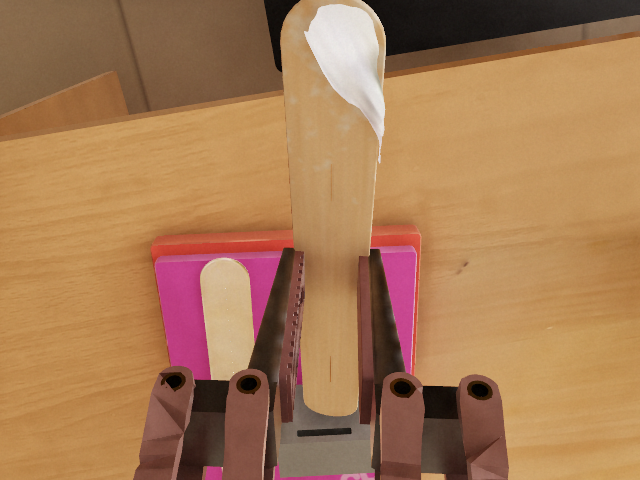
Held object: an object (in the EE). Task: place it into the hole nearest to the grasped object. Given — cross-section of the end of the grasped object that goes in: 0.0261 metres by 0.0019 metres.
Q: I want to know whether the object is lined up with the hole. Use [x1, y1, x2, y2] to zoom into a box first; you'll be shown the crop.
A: [220, 300, 400, 480]
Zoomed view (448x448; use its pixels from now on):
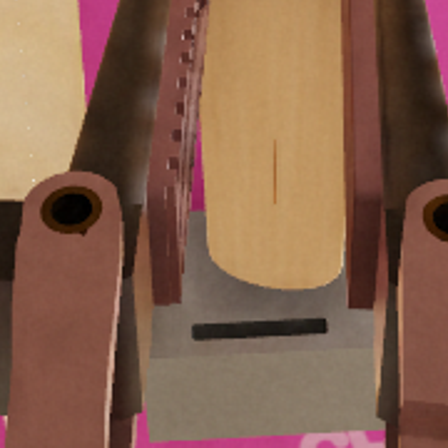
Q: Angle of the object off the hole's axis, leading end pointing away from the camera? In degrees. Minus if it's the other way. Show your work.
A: If it were straight, the object would be seen about 31° from end-on
It's seen about 26° from end-on
Its rear end leans 31 - 26 = 5° towards the camera, so its leading end points away from the camera
=> 5
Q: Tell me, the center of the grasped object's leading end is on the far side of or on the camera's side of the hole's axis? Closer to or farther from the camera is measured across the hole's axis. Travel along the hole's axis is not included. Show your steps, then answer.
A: Leading end at (274, 284), hole at (259, 329)
Gap along the axis ≈ 13.9 mm
Pushed straight in, it lands at (274, 321)
Its miss has a component of 8.0 px away from the camera
Scale that way ≈ 4.51 px/mm
Offset = 8.0 / 4.51 = 1.8 mm
=> Far side
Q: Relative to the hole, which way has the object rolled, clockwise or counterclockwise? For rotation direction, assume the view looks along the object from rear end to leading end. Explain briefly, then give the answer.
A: Across its leading end, its midline runs from (244, 280) to (304, 289)
Matched to the hole, that would run from (243, 286) to (305, 283)
So it's rolled about 12° clockwise
=> Clockwise
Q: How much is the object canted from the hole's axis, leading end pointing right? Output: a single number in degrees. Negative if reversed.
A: 0
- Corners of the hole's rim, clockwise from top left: (191, 324), (326, 317), (328, 333), (191, 340)
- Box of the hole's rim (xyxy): [191, 317, 328, 340]
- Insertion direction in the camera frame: [0.01, 0.75, 0.67]
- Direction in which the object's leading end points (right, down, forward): [0.00, 0.69, 0.72]
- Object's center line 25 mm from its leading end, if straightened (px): (275, 212)
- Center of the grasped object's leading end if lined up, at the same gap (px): (259, 292)
